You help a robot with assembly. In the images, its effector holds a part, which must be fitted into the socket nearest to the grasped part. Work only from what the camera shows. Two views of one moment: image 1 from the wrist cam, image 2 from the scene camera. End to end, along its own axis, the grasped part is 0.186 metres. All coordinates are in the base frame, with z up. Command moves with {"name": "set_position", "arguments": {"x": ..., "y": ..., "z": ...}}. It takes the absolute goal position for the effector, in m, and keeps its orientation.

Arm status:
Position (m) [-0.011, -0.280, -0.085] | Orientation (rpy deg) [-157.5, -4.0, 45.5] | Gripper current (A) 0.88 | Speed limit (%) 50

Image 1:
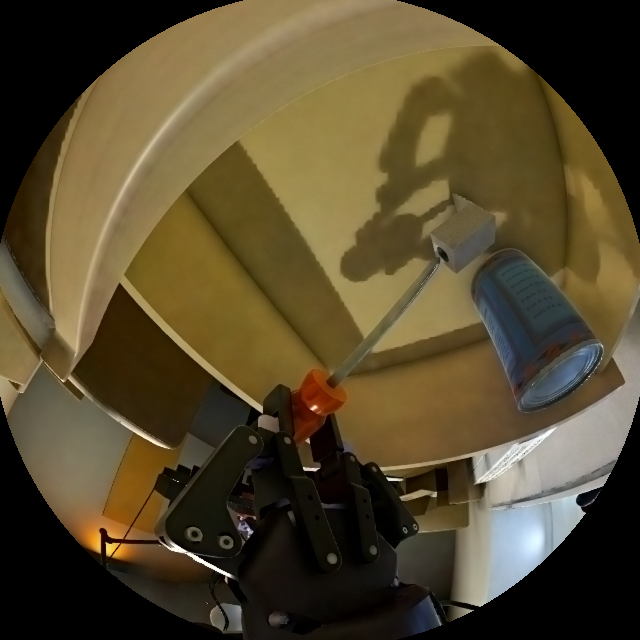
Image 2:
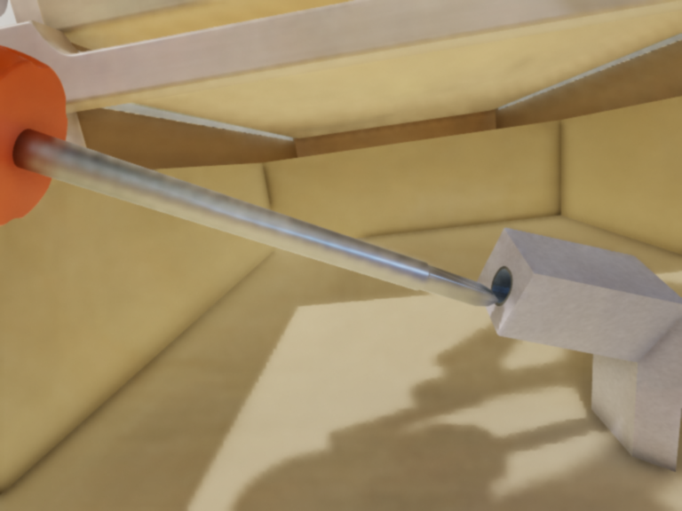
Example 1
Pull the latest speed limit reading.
50%
